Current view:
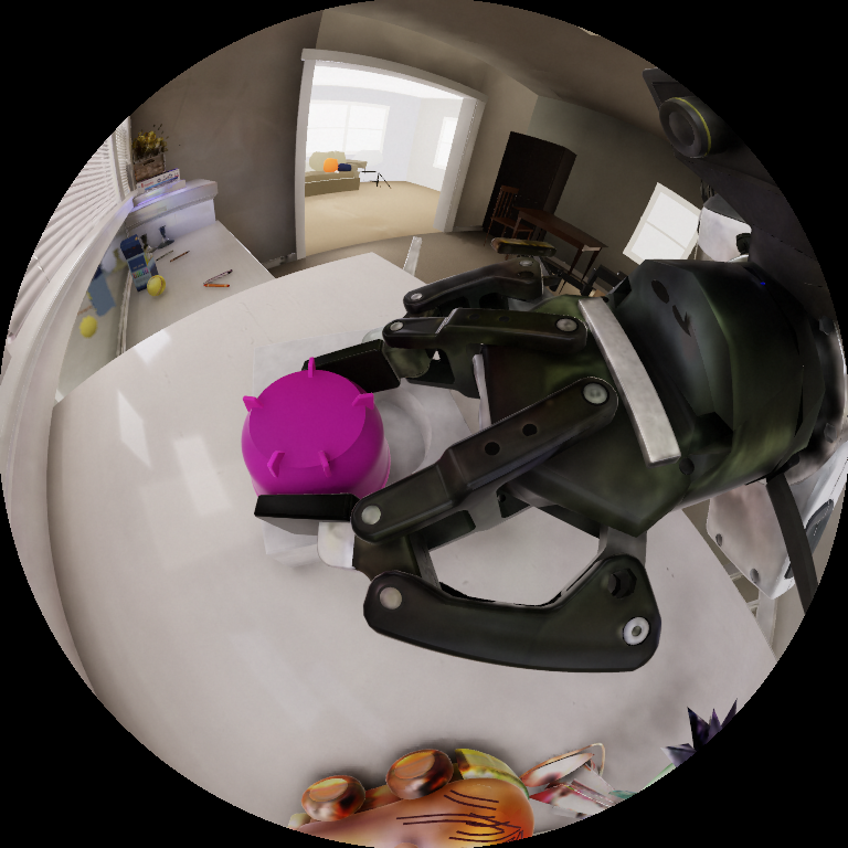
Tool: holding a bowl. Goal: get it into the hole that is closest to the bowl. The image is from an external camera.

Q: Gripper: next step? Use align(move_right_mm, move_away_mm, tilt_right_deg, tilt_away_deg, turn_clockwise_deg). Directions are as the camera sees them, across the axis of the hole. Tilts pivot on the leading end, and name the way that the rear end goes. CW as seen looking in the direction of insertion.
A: align(22.2, 18.7, 1, 0, 0)
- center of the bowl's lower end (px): [318, 459]
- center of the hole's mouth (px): [365, 426]
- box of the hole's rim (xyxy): [298, 377, 431, 489]
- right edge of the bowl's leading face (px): [389, 451]
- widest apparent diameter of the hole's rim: 133 px
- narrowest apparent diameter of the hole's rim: 112 px
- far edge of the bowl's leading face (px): [316, 402]
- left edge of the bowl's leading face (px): [251, 466]
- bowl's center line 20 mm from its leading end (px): [310, 432]
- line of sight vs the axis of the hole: 34°
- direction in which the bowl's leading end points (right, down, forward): [-0.16, 0.57, 0.80]
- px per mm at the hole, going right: 2.1
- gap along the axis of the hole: 7 mm
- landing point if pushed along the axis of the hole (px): [320, 467]
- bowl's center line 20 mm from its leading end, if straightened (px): [311, 432]
